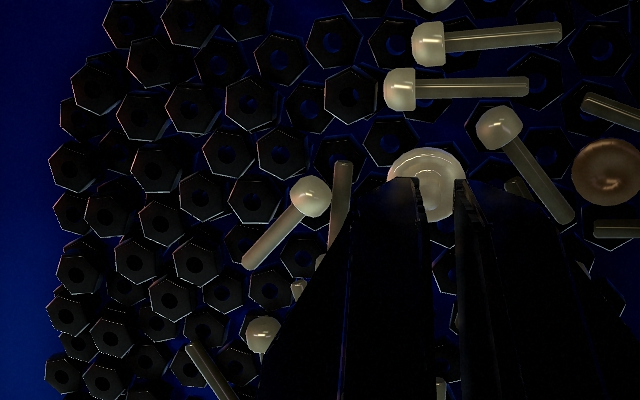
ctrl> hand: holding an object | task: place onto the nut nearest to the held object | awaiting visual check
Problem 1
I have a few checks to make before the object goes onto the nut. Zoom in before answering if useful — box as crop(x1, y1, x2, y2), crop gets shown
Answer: crop(340, 130, 480, 270)
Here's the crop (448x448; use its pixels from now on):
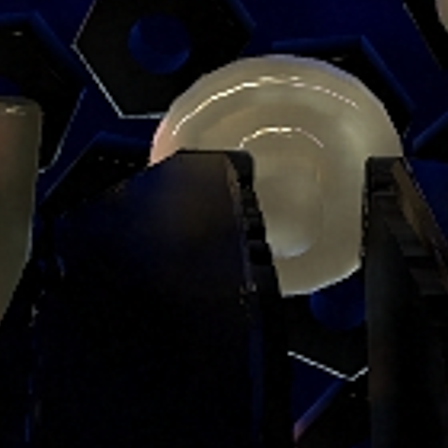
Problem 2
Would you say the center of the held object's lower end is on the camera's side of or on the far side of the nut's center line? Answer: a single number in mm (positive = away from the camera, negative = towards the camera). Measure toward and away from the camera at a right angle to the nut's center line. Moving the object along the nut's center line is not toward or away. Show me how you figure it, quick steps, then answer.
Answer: Leading end at (274, 170), nut at (321, 129)
Gap along the axis ≈ 4.5 mm
Pushed straight on, it lands at (282, 142)
Its miss has a component of 21.9 px away from the camera
Scale that way ≈ 20.2 px/mm
Offset = 21.9 / 20.2 = 1.1 mm
=> 1.1
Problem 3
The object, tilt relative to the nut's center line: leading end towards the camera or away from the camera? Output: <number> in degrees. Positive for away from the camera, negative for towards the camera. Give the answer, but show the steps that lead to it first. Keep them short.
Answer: If it were straight, the object would be seen about 18° from end-on
It's seen about 26° from end-on
Its back end leans 26 - 18 = 8° away from the camera, so its leading end points towards the camera
=> -8
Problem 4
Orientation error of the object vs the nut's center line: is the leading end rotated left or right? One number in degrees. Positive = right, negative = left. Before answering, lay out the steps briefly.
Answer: Leading end at (274, 170)
10 mm back along its center line: (288, 274)
If it were straight, that would be at (254, 239)
The difference has a component of 42.0 px right
At about 23.93 px/mm, that's 42.0 / 23.93 = 1.8 mm
Its back end leans asin(1.8 / 10) = 10° that way, so its leading end points left
=> -10
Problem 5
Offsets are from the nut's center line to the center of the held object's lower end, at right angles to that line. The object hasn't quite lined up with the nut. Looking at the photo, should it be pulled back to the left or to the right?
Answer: It should be pulled back to the right.
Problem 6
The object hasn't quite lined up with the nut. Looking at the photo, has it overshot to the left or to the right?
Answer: It has overshot to the left.
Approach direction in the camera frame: [0.21, -0.31, 0.93]
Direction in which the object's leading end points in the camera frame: [0.06, -0.46, 0.89]
